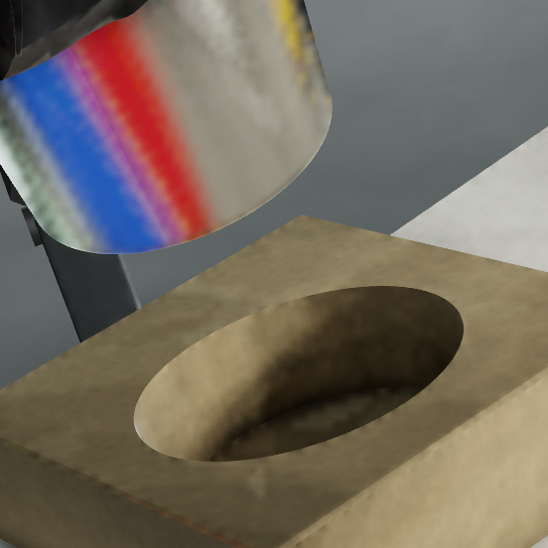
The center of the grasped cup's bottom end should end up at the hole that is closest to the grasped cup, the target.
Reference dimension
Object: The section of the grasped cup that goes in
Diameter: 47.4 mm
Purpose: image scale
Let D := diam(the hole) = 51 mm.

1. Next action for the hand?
Tilt the grasped cup's back end 4° right and 12° away from the camera, pivoting on its bottom. Shift the grasped cup 6 mm right and 4 mm away from the camera. Then guide it straight in.
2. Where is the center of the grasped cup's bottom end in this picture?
(184, 156)
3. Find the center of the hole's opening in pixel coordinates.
(297, 369)
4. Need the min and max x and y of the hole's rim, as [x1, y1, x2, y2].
[133, 286, 462, 461]
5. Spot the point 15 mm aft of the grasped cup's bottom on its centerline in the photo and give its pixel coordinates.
(144, 69)
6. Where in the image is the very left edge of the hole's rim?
(134, 424)
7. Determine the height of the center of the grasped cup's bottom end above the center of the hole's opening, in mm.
39 mm
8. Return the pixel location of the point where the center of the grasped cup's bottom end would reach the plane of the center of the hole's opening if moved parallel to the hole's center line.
(265, 392)
